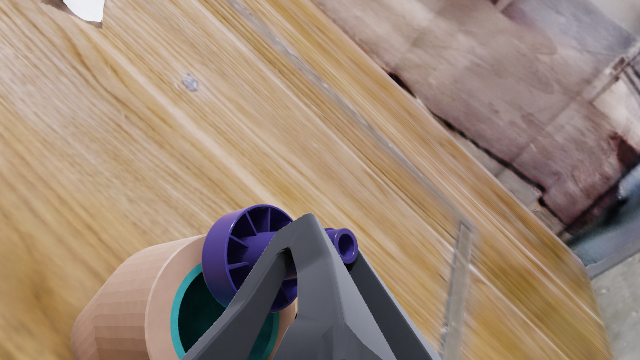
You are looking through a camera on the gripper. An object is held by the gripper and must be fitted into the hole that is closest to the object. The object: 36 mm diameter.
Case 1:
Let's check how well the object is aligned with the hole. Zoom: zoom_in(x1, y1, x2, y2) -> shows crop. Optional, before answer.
zoom_in(110, 60, 410, 360)
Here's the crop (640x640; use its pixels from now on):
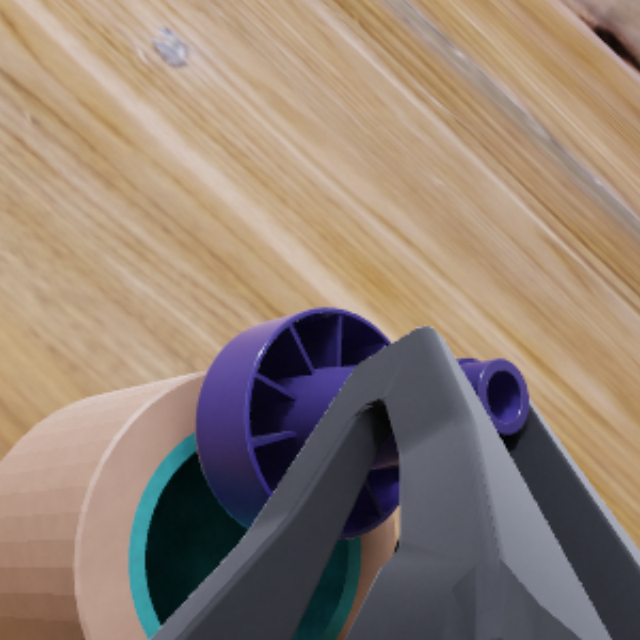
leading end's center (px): (277, 430)
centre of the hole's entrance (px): (253, 552)
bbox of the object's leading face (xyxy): [189, 326, 355, 537]
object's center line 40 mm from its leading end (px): (452, 404)
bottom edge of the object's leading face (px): (284, 537)
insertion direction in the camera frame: [-0.66, 0.19, 0.72]
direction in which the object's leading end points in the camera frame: [-0.72, 0.19, 0.67]
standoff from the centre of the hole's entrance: 4.1 mm
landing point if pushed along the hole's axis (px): (263, 432)
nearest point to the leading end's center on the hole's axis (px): (267, 552)

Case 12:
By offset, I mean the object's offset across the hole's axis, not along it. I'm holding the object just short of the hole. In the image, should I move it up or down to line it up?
down

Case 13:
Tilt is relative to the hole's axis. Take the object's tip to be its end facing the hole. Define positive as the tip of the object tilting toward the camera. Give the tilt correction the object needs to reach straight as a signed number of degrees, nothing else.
-4.3

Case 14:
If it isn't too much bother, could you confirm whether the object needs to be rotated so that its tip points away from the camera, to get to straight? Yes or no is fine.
Yes

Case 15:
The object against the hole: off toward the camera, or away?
away
